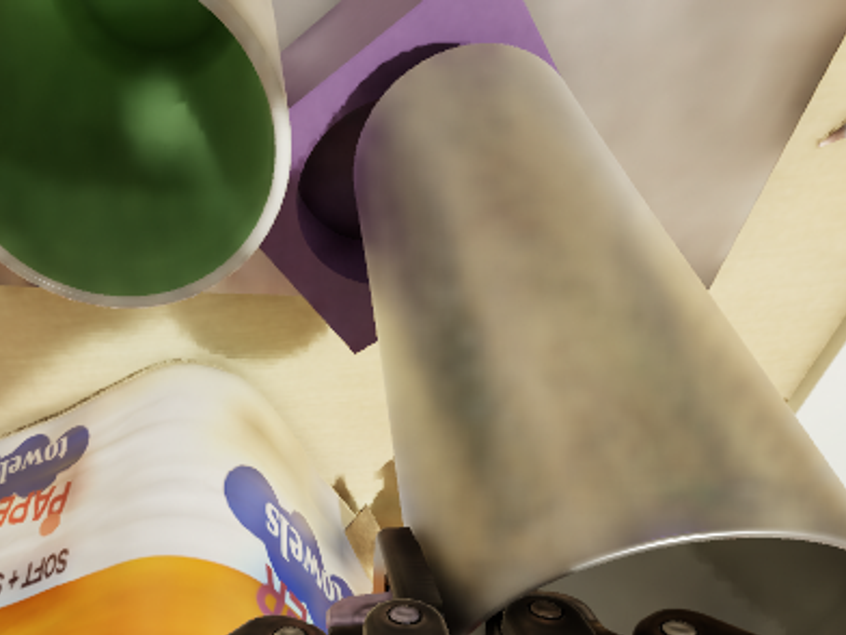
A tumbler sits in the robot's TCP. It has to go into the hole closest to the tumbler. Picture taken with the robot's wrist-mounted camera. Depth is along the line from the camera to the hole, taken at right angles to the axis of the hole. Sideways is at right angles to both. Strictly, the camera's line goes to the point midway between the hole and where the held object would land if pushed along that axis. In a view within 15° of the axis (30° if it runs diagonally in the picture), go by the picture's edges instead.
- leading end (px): [462, 159]
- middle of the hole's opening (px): [397, 198]
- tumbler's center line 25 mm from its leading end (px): [476, 198]
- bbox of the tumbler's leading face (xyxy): [354, 41, 574, 256]
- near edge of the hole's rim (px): [365, 103]
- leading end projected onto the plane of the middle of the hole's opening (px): [449, 125]
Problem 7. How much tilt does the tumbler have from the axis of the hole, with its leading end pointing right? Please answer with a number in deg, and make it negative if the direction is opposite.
-0.3
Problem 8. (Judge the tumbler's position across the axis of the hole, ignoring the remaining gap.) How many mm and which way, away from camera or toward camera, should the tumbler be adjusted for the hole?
18.7 mm away from the camera.
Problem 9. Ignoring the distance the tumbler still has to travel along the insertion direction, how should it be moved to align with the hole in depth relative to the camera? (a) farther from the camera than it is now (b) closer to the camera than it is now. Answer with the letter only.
a
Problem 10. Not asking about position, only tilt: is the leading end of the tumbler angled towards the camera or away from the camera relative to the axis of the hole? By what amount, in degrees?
0.3° away
